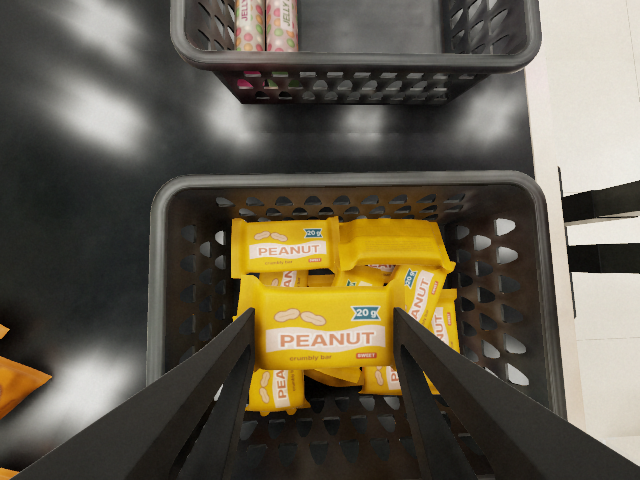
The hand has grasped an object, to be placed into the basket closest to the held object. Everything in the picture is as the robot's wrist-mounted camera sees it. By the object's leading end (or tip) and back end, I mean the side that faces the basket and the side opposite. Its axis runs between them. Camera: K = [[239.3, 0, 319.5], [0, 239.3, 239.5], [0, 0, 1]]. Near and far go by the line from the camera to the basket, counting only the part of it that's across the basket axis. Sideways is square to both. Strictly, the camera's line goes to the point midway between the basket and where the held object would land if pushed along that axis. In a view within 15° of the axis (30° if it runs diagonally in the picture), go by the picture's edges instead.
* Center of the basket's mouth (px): [359, 329]
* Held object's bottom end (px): [323, 321]
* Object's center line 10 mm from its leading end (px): [325, 330]
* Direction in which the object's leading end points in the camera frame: [-0.05, -0.04, 1.00]
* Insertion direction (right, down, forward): [-0.04, 0.08, 1.00]
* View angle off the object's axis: 22°
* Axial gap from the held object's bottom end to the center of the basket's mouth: 3.7 mm
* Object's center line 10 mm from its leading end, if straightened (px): [325, 327]
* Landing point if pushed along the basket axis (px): [323, 319]
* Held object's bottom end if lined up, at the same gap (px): [361, 332]
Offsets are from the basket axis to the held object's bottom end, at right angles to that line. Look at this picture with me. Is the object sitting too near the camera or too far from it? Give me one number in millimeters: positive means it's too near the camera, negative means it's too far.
+11.8 mm
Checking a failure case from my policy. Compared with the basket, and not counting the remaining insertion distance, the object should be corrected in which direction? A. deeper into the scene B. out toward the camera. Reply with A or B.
A
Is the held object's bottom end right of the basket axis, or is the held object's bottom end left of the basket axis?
Left
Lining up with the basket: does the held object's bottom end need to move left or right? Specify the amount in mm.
Right, 13.5 mm
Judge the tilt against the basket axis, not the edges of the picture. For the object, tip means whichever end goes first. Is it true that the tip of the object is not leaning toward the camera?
No
